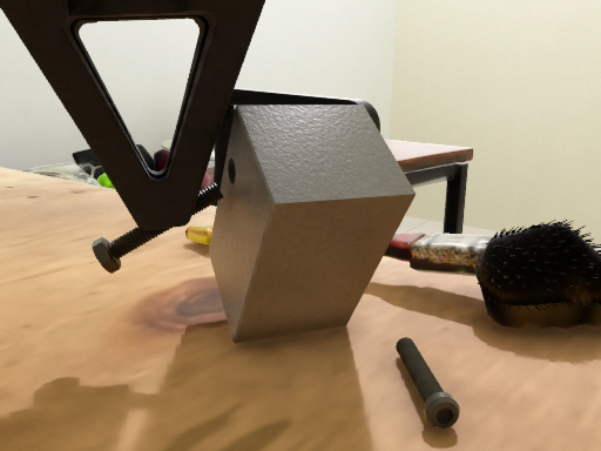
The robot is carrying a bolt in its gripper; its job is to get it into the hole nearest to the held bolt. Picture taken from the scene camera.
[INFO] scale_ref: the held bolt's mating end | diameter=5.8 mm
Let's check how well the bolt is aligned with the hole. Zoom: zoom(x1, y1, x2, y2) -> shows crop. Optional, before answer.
zoom(150, 140, 270, 260)
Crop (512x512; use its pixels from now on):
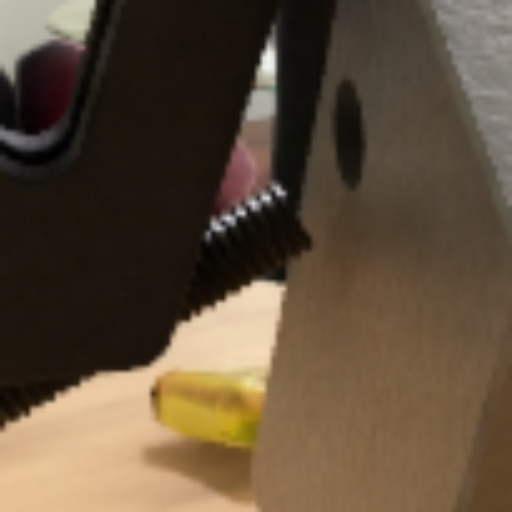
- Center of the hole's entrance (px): (348, 134)
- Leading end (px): (296, 214)
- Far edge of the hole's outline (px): (333, 135)
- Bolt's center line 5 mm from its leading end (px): (235, 249)
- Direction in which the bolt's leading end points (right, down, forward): [0.86, -0.51, 0.10]
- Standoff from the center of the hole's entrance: 2.6 mm
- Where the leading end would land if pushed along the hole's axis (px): (330, 212)
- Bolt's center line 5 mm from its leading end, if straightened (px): (227, 218)
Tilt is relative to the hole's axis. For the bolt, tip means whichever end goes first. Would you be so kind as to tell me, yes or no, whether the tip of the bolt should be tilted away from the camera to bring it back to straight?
Yes
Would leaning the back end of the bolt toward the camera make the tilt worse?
No
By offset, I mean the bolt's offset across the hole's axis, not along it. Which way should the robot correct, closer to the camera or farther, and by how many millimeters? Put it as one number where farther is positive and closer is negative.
-6.1 mm
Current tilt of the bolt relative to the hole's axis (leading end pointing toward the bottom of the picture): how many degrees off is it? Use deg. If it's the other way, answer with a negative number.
-27
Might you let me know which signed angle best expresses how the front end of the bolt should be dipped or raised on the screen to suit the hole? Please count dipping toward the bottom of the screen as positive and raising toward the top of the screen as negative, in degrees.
+27°
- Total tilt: 30 degrees
